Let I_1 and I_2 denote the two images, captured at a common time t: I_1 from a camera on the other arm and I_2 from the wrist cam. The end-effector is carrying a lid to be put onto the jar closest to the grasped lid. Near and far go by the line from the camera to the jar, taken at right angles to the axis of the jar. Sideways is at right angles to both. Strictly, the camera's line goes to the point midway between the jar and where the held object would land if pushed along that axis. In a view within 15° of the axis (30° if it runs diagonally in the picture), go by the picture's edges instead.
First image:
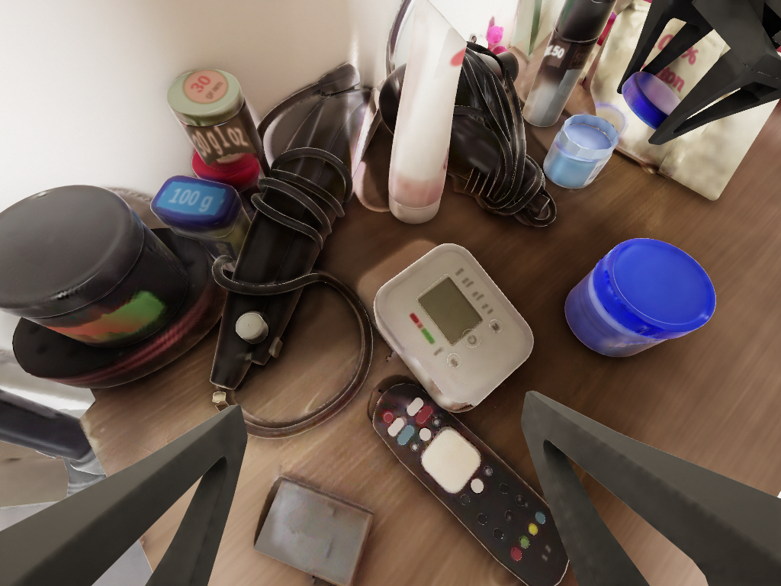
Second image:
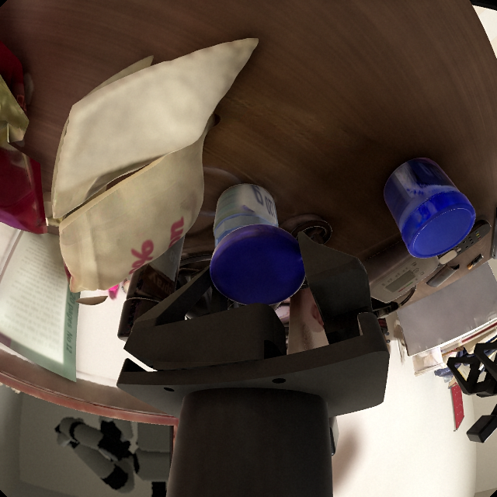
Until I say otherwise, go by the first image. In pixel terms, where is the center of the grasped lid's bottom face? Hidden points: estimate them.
[646, 108]
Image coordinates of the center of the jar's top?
[591, 131]
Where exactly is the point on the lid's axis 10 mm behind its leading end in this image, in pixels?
[658, 98]
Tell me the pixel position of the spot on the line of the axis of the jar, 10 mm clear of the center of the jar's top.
[596, 122]
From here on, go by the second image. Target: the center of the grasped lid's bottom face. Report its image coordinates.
[259, 262]
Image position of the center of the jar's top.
[246, 246]
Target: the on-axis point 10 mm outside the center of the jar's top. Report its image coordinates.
[246, 256]
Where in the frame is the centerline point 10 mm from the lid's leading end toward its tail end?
[258, 272]
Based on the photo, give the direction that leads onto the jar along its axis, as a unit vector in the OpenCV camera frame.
[-0.01, -0.80, 0.60]
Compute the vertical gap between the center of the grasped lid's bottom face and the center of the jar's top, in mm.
34.8 mm
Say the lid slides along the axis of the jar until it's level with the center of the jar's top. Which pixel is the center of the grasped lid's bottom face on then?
[257, 222]
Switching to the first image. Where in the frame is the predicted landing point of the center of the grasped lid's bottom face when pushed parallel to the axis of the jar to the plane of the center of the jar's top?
[622, 142]
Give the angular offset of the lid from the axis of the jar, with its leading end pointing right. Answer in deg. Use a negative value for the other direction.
-16
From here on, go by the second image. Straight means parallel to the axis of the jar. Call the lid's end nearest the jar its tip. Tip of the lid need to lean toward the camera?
Yes
